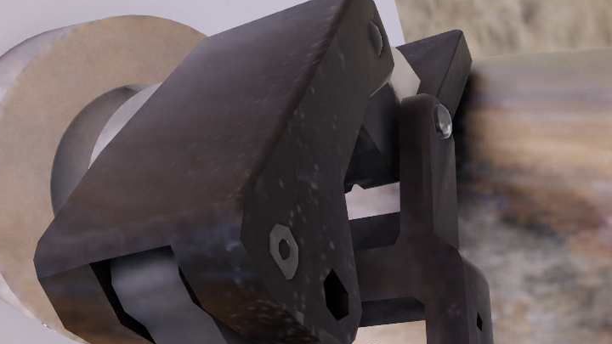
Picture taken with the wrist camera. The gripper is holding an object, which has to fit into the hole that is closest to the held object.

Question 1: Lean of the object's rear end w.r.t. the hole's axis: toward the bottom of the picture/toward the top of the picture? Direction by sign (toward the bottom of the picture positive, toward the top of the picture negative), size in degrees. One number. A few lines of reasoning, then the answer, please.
Leading end at (182, 184)
50 mm back along its center line: (267, 200)
If it were straight, that would be at (268, 196)
The difference has a component of 3.4 px toward the bottom of the picture
At about 3.47 px/mm, that's 3.4 / 3.47 = 1.0 mm
Its rear end leans asin(1.0 / 50) = 1° that way, so its leading end points toward the top of the picture
Answer: 1

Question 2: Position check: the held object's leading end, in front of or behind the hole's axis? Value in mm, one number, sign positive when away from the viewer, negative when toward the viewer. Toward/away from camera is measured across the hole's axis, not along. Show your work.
Leading end at (182, 184), hole at (143, 183)
Gap along the axis ≈ 34.5 mm
Pushed straight in, it lands at (135, 178)
Its miss has a component of 9.0 px toward the viewer
Scale that way ≈ 2.4 px/mm
Offset = 9.0 / 2.4 = 3.8 mm
Answer: -3.8

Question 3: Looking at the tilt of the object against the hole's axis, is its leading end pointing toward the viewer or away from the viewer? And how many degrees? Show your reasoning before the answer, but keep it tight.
If it were straight, the object would be seen about 30° from end-on
It's seen about 30° from end-on
Its rear end leans 30 - 30 = 0°
Answer: 0°

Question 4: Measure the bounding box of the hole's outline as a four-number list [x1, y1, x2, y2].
[50, 83, 227, 281]

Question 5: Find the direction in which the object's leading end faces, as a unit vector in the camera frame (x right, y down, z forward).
[-0.48, -0.06, 0.87]

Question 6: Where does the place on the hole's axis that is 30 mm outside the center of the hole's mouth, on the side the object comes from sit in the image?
(184, 189)

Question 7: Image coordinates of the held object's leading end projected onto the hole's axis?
(190, 190)

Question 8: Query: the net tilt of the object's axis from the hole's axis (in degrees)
1
